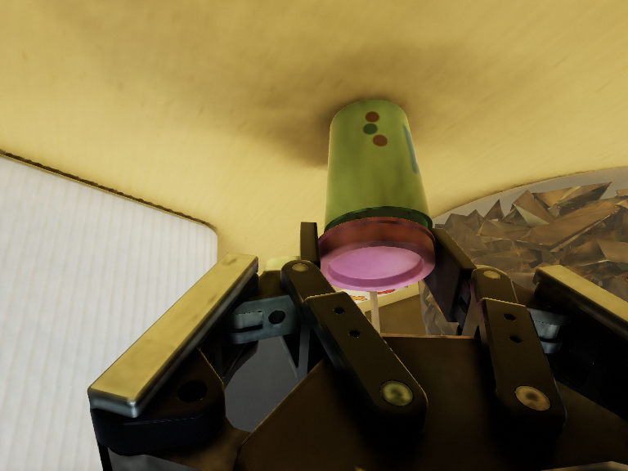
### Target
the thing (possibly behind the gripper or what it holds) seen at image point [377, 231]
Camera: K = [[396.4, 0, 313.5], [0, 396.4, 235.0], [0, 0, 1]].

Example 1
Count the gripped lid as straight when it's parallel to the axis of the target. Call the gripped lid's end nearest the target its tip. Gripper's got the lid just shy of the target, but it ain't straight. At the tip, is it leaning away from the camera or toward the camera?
Away
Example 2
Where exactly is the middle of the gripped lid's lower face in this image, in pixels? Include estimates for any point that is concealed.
(373, 248)
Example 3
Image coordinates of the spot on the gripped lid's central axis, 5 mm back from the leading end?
(374, 259)
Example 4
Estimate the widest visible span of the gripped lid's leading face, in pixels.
122 px
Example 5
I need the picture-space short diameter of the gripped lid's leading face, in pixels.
56 px
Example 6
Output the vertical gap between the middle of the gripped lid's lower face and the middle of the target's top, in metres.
0.008 m
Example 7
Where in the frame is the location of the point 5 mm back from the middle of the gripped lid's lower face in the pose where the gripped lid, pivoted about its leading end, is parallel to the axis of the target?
(374, 260)
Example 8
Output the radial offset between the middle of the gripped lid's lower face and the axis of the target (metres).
0.002 m
